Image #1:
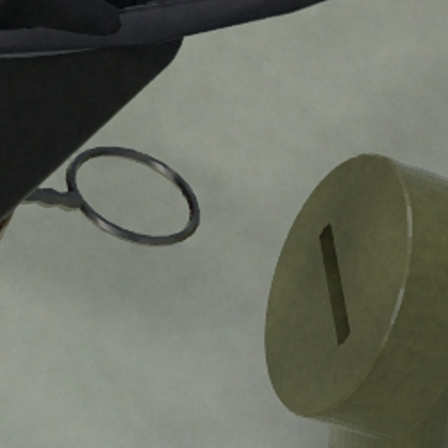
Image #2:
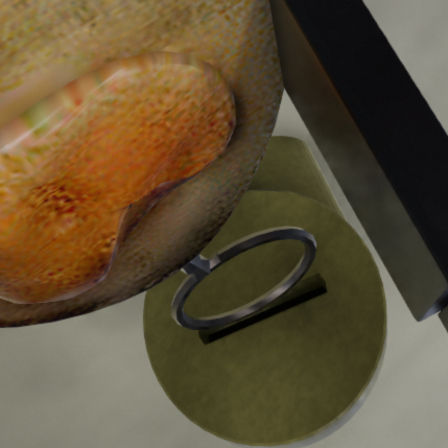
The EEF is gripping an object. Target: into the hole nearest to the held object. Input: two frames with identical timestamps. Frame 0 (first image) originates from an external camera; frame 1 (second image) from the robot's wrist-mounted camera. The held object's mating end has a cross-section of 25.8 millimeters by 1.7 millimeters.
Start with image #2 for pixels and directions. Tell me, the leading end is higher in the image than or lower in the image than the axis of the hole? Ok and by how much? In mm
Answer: 5.8 mm lower
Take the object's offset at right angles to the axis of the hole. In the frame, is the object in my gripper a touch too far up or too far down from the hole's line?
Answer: down
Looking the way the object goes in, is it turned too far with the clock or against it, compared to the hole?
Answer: Against it
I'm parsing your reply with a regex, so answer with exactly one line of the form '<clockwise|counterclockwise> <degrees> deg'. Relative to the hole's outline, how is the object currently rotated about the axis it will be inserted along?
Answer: counterclockwise 6.5 deg
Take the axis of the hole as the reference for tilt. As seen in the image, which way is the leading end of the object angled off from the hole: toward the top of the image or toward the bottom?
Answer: bottom
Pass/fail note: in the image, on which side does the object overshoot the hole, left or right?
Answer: Right
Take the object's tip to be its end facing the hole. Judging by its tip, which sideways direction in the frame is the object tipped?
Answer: Right
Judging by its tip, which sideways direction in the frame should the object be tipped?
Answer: Left
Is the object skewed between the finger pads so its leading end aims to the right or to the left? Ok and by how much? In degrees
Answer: 5.3° right
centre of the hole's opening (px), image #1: (334, 283)
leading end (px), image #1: (199, 207)
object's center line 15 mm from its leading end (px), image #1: (122, 193)
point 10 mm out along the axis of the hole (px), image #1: (288, 269)
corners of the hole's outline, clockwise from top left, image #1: (330, 220), (350, 334), (338, 348), (318, 234)
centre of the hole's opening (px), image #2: (262, 308)
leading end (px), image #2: (260, 305)
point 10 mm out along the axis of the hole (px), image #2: (256, 298)
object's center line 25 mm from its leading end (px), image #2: (229, 251)
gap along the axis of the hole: 32.9 mm
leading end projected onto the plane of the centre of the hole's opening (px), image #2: (280, 338)
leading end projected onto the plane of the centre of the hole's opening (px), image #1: (352, 256)
